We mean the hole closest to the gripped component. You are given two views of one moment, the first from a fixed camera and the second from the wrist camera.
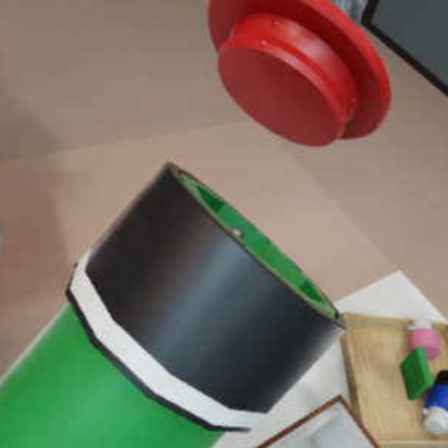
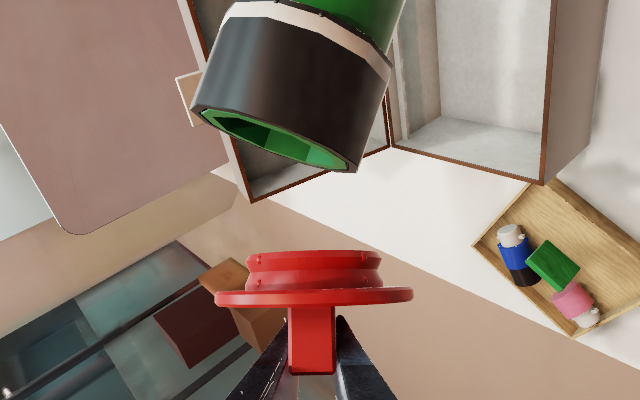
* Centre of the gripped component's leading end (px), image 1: (277, 101)
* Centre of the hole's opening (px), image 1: (263, 245)
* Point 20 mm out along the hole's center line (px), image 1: (315, 188)
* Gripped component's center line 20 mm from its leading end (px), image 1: (310, 47)
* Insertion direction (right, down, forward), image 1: [-0.68, 0.73, 0.09]
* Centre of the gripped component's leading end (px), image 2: (313, 255)
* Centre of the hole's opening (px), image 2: (275, 142)
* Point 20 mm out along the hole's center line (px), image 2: (255, 196)
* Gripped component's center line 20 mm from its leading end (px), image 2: (315, 323)
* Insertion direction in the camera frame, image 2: [0.33, -0.94, 0.07]
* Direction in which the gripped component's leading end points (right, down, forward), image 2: [-0.03, -0.98, 0.18]
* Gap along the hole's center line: 31.5 mm
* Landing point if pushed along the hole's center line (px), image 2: (347, 158)
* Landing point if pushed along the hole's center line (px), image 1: (204, 184)

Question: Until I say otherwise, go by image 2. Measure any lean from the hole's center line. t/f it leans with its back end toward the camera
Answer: true

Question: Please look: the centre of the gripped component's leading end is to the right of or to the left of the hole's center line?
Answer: Right

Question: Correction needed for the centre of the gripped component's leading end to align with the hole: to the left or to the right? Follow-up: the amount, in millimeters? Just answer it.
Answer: 23.9 mm left

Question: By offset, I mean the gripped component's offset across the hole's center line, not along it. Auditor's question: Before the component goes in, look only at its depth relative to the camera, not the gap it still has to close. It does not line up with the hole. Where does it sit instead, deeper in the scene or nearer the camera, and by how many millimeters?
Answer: Nearer the camera, 19.6 mm

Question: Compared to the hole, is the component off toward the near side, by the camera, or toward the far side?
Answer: Toward the near side, 19.6 mm.

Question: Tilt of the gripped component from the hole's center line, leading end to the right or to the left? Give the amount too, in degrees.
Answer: 20 deg left
